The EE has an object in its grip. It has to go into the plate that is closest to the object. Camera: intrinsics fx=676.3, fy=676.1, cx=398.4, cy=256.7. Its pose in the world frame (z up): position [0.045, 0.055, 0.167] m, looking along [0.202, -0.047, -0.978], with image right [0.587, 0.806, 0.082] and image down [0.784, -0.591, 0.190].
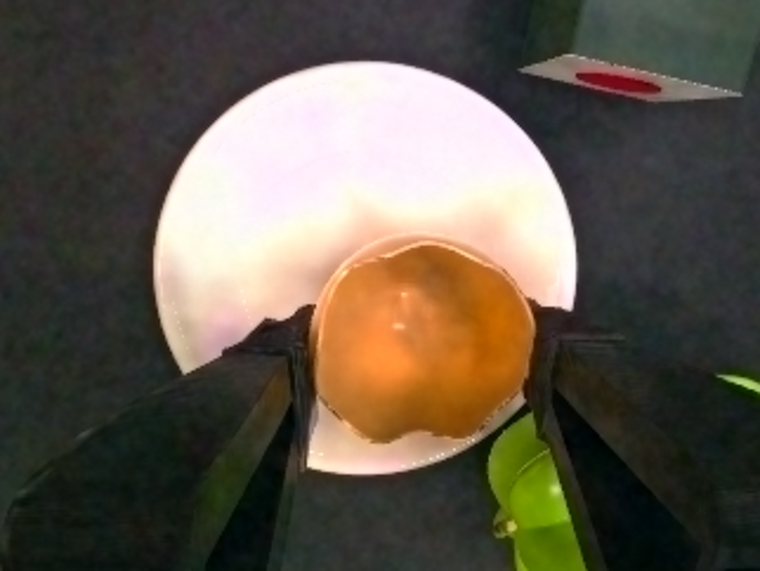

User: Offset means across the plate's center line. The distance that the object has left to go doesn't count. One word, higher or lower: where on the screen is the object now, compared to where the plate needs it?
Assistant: lower

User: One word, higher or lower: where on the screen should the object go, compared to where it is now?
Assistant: higher

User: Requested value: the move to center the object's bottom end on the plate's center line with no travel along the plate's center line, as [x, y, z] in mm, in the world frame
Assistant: [-5.0, -5.3, 0.0]

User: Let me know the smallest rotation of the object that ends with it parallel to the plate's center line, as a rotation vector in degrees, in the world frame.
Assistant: [-3, -11, 0]

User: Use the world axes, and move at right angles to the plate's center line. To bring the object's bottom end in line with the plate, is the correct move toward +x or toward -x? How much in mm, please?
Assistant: -x, 5.0 mm

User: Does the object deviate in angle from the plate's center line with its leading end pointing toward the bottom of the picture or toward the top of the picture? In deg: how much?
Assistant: up, 11 degrees

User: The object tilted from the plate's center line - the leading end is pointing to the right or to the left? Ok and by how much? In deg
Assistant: left, 4 degrees

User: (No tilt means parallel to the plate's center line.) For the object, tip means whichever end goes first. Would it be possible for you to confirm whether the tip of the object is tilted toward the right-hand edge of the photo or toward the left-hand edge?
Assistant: It is tilted toward the left-hand edge.

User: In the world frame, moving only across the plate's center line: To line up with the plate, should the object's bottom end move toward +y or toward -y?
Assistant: -y

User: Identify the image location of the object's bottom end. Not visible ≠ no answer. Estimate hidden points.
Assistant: [400, 289]

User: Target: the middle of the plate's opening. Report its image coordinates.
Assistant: [367, 280]

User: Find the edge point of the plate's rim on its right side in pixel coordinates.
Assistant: [553, 276]

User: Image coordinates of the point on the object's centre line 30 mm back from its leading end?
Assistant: [425, 355]

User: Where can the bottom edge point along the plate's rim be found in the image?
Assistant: [369, 456]

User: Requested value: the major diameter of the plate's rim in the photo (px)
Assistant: 379 px

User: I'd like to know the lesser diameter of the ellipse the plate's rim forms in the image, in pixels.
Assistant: 368 px

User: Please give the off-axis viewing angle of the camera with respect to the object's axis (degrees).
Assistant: 26 degrees

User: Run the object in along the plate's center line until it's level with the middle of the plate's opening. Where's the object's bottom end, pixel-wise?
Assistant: [398, 283]

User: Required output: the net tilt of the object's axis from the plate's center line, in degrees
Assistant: 12 degrees
